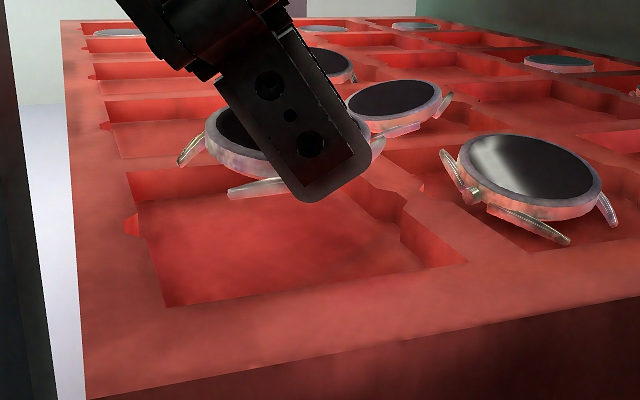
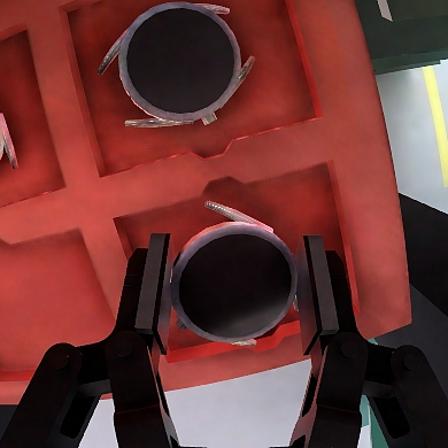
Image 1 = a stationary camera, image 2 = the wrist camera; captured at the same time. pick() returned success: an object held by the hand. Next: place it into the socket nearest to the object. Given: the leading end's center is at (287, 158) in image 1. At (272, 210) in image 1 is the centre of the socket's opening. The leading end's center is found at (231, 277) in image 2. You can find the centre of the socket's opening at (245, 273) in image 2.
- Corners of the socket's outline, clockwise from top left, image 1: (111, 173), (345, 153), (486, 260), (144, 312)
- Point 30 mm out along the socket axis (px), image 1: (272, 106)
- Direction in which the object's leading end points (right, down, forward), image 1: [-0.07, 0.87, 0.48]
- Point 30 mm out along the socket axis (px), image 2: (252, 307)
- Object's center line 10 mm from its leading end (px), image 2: (236, 288)
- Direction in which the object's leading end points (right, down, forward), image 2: [-0.18, -0.12, 0.98]
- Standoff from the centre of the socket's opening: 0.0135 m
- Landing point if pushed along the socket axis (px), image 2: (229, 263)
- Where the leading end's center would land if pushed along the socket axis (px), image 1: (286, 202)
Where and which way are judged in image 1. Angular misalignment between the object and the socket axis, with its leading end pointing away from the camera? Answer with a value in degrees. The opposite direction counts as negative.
8
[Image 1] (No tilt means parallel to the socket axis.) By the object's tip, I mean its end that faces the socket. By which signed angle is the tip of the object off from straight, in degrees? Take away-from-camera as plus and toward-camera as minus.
+8°
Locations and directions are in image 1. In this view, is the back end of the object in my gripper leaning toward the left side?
No
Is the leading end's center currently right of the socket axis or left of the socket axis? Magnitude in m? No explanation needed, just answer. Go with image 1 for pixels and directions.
0.0040 m right
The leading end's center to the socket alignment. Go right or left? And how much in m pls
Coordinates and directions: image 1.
0.0040 m left
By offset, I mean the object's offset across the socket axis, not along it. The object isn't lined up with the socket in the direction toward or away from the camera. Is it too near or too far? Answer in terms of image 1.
Too far
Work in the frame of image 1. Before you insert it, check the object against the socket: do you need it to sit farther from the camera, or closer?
Closer
